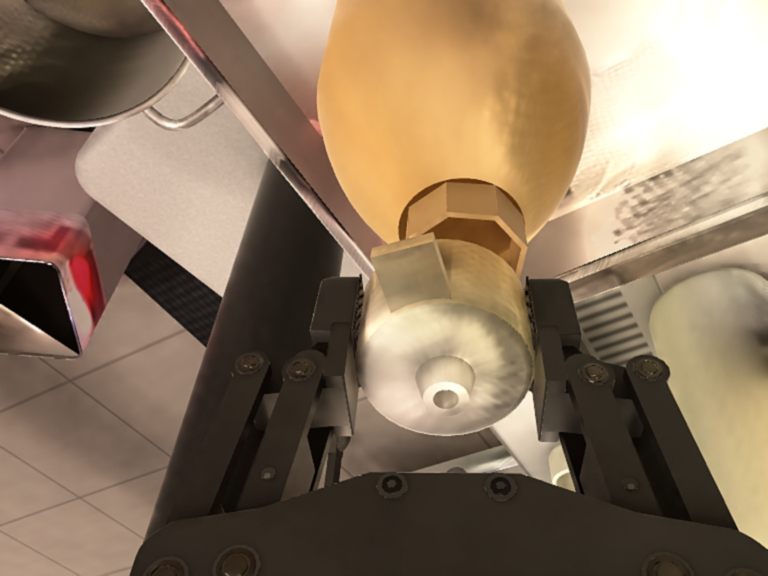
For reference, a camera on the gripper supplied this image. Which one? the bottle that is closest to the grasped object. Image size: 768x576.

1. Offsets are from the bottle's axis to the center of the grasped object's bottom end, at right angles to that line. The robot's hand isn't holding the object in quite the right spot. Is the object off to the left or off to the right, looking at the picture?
It's off to the left.
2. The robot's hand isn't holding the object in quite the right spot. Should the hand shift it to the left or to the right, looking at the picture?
It should shift it to the right.
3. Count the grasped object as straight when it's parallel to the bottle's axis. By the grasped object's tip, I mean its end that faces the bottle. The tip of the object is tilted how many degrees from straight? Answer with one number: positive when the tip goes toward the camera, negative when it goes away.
-8°
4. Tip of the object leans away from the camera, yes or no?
Yes
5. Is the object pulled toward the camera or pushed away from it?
pulled
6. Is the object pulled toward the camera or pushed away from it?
pulled
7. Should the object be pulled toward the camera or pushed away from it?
pushed
